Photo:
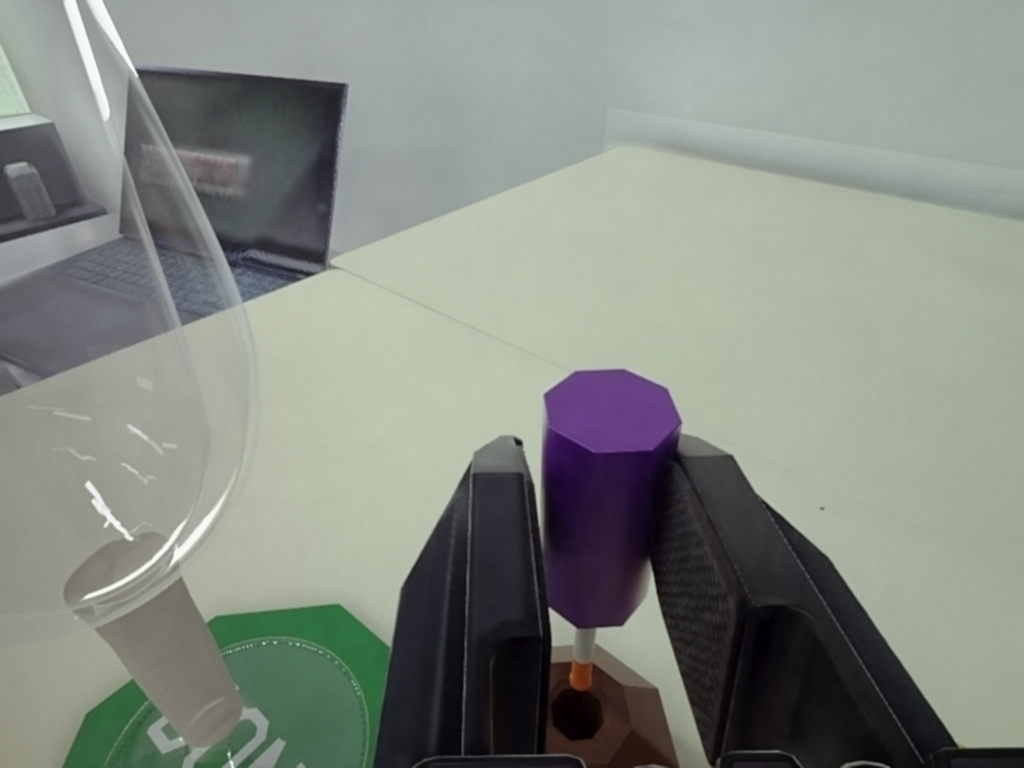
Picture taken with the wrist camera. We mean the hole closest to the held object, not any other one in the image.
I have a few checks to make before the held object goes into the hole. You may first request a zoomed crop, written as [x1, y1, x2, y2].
[420, 548, 640, 768]
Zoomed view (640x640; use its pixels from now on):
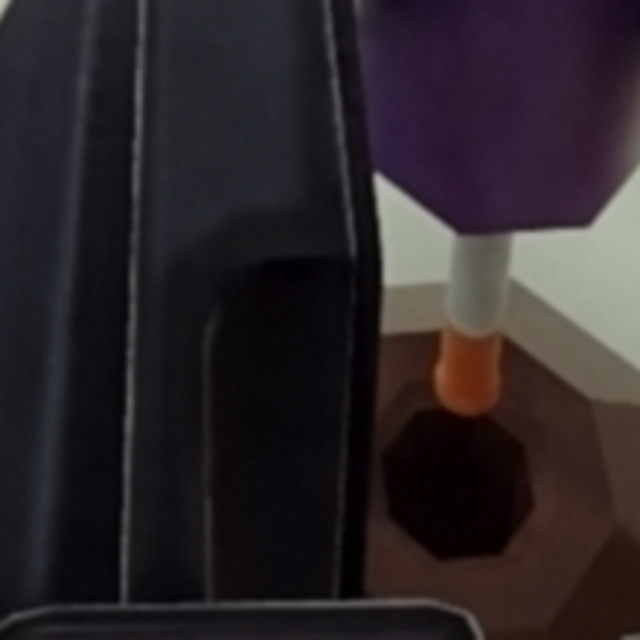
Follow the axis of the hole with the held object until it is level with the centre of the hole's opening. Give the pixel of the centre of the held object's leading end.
(459,444)
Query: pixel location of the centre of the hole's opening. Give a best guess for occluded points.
(458,470)
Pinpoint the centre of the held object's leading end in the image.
(465,396)
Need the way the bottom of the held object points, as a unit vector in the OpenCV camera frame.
[0.01, 0.80, 0.60]
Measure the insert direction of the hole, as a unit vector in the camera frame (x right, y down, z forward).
[0.01, 0.81, 0.59]
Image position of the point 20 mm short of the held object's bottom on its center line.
(482,245)
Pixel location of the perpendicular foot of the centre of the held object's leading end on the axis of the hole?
(463,422)
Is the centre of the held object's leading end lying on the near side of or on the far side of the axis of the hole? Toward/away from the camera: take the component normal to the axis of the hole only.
far side
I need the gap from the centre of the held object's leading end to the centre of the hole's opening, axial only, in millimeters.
7.1
